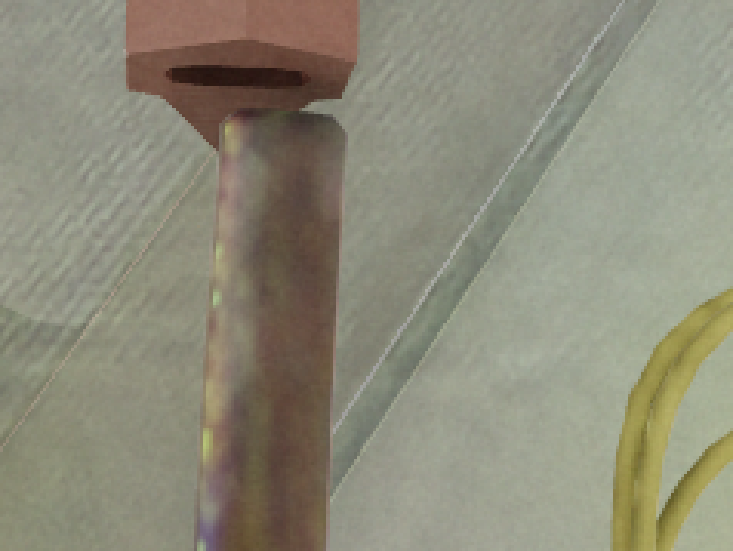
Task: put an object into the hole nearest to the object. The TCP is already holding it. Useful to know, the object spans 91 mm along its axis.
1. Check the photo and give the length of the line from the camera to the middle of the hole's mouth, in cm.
18.0 cm
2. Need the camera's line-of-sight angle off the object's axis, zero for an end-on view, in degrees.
77 deg
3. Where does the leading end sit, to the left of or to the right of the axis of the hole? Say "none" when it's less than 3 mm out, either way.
Right
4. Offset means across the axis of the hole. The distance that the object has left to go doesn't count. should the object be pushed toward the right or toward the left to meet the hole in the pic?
toward the left
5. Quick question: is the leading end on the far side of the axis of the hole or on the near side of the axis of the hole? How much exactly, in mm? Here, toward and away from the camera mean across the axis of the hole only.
Far side, 1.5 mm
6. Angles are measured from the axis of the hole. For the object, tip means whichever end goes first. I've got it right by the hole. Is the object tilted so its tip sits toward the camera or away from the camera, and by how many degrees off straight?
Tip toward the camera, 3°
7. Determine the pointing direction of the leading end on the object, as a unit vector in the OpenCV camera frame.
[0.04, -0.98, 0.20]
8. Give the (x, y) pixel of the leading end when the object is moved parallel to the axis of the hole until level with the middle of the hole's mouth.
(283, 81)
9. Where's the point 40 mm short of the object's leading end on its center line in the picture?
(270, 512)
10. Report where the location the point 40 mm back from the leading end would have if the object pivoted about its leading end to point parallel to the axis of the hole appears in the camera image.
(276, 512)
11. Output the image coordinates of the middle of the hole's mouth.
(238, 77)
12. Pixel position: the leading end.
(282, 113)
